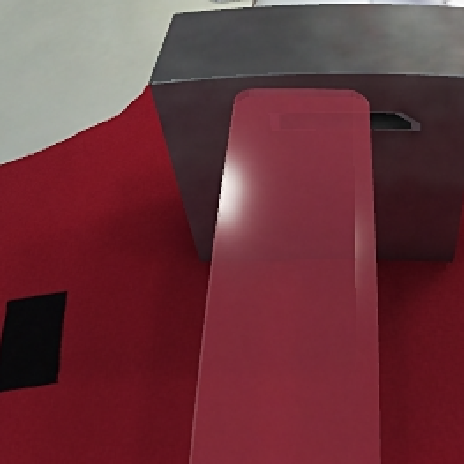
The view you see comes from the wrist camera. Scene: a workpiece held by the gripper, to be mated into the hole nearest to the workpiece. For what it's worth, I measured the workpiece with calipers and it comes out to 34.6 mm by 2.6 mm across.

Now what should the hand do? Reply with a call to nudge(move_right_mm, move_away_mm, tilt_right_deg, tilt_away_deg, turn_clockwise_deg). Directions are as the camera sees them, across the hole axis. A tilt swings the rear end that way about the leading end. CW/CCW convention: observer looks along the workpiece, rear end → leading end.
nudge(11.9, 15.6, -1, -2, -3)
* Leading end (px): [302, 92]
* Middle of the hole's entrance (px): [345, 120]
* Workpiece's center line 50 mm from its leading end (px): [295, 228]
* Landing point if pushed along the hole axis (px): [304, 75]
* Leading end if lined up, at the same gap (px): [344, 138]
